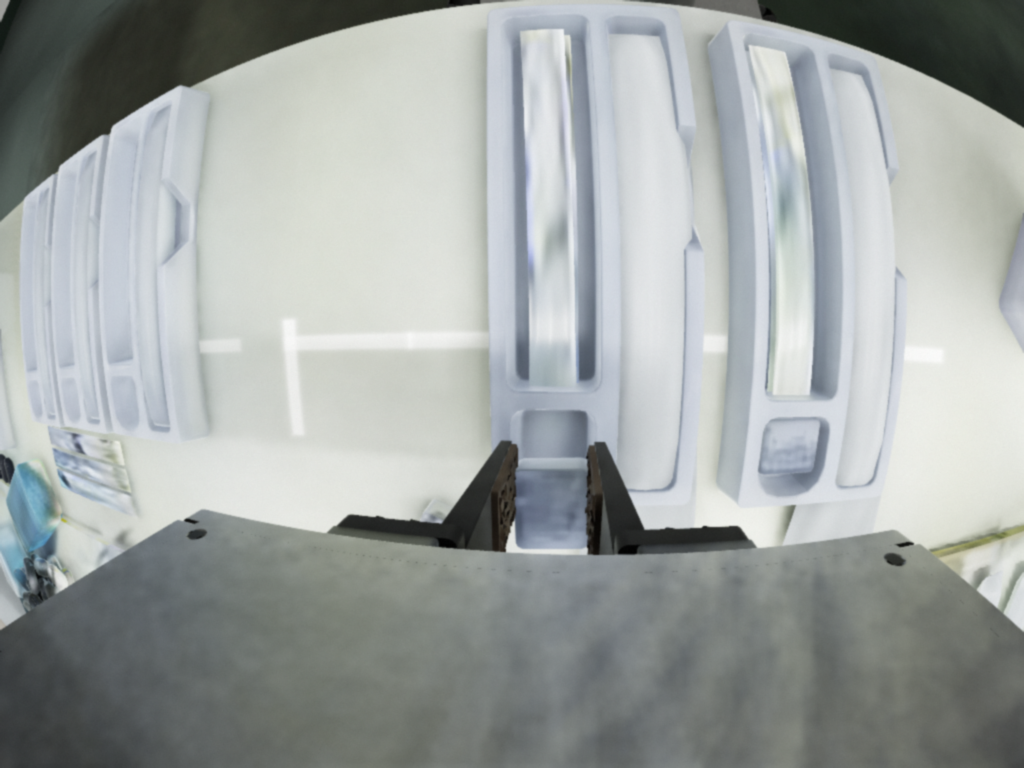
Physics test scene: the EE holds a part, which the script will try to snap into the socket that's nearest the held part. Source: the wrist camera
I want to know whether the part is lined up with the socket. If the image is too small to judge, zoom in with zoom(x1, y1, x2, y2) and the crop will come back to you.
zoom(470, 360, 680, 570)
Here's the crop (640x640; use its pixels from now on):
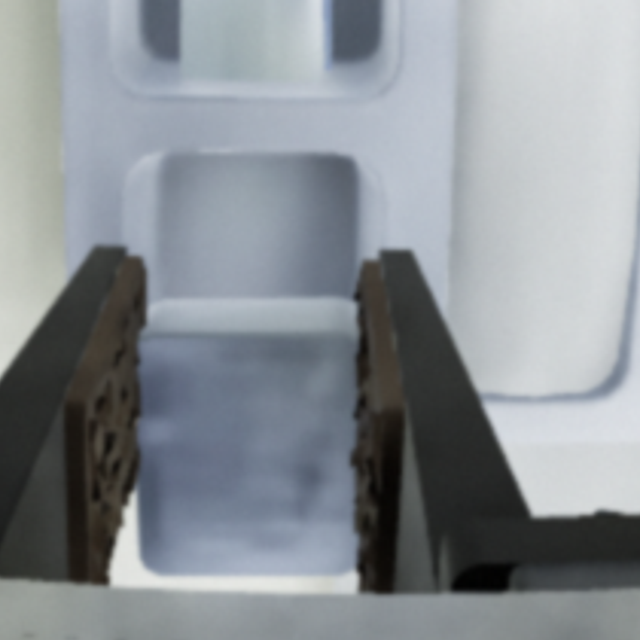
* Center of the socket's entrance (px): (250, 274)
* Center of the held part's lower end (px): (254, 412)
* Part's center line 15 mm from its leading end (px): (249, 455)
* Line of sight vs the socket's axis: 19°
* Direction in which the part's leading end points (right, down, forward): [0.13, -0.10, 0.99]
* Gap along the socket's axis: 22.4 mm
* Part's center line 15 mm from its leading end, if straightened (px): (248, 463)
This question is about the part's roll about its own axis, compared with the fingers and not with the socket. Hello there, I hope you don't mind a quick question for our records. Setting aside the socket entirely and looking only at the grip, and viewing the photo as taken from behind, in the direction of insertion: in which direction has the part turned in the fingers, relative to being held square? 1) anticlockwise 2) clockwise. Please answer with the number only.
1
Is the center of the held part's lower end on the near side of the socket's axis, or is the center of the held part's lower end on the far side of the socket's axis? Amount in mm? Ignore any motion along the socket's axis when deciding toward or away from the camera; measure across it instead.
Far side, 11.1 mm
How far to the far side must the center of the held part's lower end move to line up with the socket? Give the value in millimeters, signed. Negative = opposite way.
-11.1
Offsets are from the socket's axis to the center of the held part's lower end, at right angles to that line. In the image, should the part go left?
Yes
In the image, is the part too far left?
No
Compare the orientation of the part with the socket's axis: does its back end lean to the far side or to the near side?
Near side
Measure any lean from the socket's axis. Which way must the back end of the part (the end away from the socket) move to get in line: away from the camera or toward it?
Away from the camera
